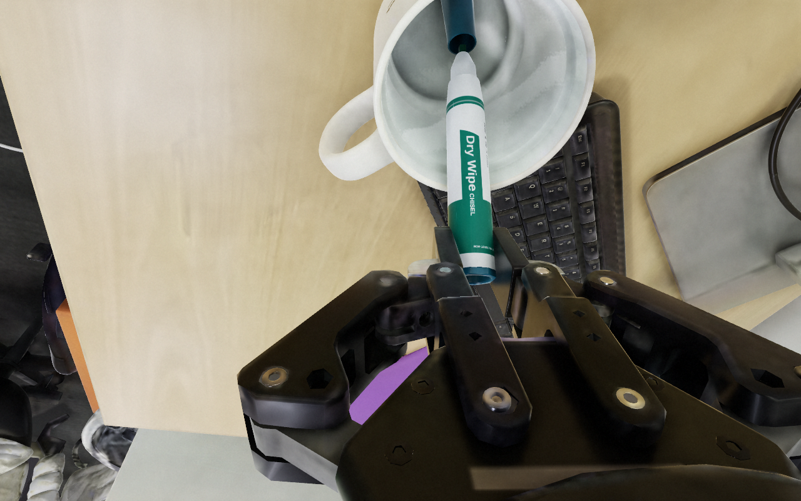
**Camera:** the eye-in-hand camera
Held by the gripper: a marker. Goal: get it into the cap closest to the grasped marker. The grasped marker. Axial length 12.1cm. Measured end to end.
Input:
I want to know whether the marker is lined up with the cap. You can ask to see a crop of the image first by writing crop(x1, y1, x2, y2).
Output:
crop(420, 30, 520, 130)
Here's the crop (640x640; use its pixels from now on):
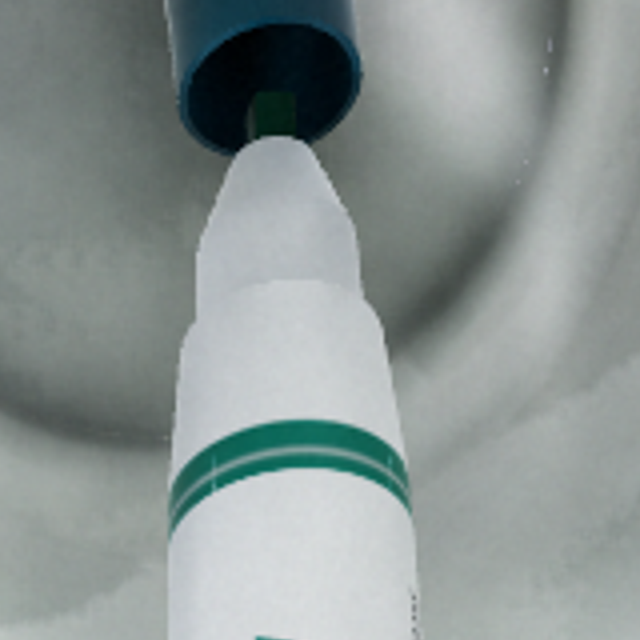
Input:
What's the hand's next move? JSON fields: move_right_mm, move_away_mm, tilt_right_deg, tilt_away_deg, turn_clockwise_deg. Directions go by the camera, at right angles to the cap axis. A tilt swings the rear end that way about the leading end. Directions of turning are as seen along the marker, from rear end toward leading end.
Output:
{"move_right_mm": 0.2, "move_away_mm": -0.1, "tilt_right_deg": 3, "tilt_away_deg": 2, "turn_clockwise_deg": 0}
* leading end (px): [267, 98]
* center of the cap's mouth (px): [269, 90]
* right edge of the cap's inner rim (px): [353, 71]
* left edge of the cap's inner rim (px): [186, 108]
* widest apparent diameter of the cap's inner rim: 171 px
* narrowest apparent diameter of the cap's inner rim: 123 px
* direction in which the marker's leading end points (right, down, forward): [0.01, -0.95, 0.30]
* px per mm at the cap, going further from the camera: 9.7
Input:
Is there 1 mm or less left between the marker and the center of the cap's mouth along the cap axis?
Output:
yes
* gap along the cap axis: 1 mm
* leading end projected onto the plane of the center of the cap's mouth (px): [266, 91]
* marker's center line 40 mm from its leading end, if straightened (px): [317, 536]
